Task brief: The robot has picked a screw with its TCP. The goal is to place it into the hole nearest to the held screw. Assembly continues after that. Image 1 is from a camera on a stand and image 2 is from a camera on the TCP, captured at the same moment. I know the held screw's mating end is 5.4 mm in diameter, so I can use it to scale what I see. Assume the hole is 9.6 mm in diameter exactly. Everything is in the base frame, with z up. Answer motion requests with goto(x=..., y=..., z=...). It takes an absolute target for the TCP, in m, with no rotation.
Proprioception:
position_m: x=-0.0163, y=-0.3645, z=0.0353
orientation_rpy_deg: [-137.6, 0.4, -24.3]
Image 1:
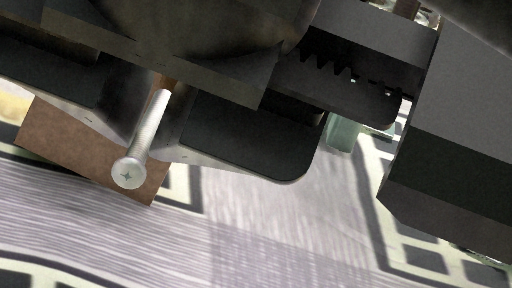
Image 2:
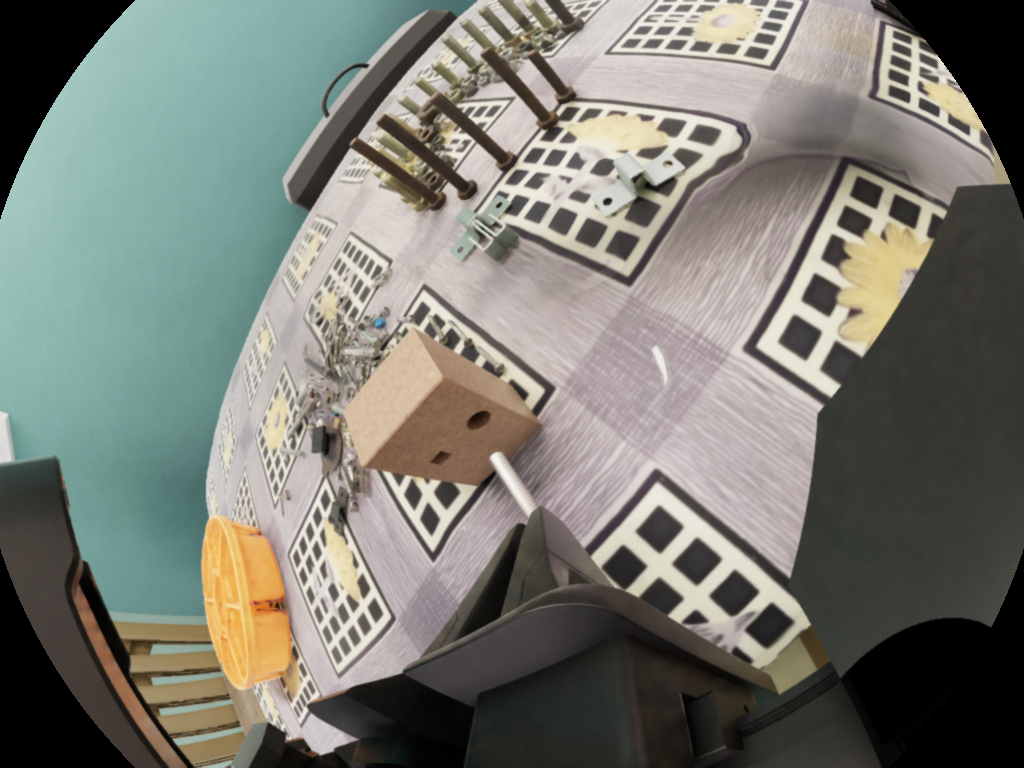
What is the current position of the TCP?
x=-0.0163, y=-0.3645, z=0.0353

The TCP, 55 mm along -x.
goto(x=-0.0713, y=-0.3645, z=0.0353)
